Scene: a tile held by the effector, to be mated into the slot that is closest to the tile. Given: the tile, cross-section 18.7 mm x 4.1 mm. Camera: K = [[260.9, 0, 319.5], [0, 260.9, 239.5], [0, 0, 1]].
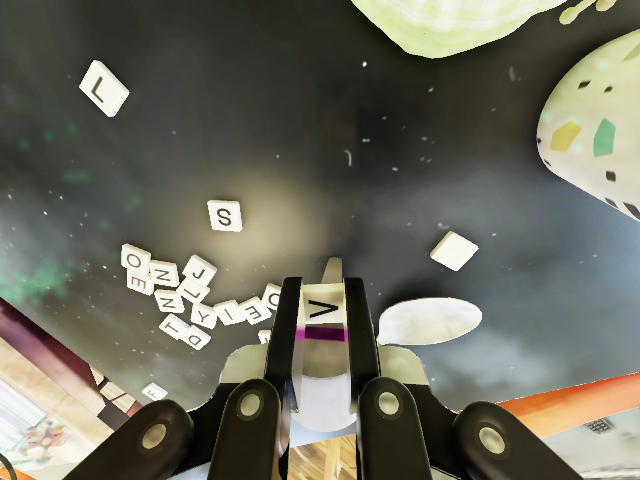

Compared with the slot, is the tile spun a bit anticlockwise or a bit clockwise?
anticlockwise
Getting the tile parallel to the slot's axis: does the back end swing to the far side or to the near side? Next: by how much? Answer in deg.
far side, 8°
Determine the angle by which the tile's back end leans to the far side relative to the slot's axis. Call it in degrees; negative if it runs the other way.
-8
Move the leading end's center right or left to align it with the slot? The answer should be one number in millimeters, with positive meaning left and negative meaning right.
0.6
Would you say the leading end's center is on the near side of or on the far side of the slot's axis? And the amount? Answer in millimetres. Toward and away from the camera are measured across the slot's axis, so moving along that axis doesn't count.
far side, 0.4 mm
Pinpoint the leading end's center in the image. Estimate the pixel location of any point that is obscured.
(323, 319)
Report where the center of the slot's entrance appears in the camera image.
(323, 333)
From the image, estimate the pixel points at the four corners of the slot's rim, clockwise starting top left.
(300, 326), (348, 329), (347, 341), (297, 337)
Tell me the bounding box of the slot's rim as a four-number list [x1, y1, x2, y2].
[297, 326, 348, 341]
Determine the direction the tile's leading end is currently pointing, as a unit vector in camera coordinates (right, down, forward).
[0.03, 0.82, 0.57]
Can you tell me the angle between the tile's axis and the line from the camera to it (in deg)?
38°
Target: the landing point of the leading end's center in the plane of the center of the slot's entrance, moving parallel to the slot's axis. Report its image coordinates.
(324, 332)
